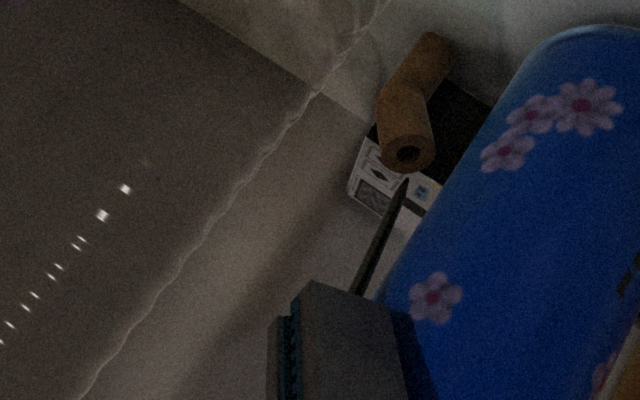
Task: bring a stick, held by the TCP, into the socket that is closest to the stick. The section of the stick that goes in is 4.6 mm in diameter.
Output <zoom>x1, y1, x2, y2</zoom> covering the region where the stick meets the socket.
<zoom>350, 130, 460, 240</zoom>
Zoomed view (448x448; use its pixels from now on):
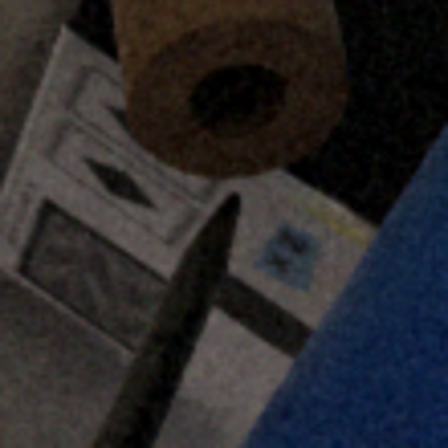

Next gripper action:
Swing the stick's back end 14° right and 24° farther from the camera, pivoting on its leading end. Shift the stick 2 mm right and 5 mm closer to the camera. Then guide it straight in.
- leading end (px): (235, 195)
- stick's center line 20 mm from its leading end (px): (193, 287)
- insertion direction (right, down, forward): [-0.02, -0.74, 0.67]
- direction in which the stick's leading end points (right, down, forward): [0.32, -0.45, 0.84]
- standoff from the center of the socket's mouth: 7 mm
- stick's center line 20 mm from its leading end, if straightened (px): (261, 351)
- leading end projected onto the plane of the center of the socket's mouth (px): (226, 143)
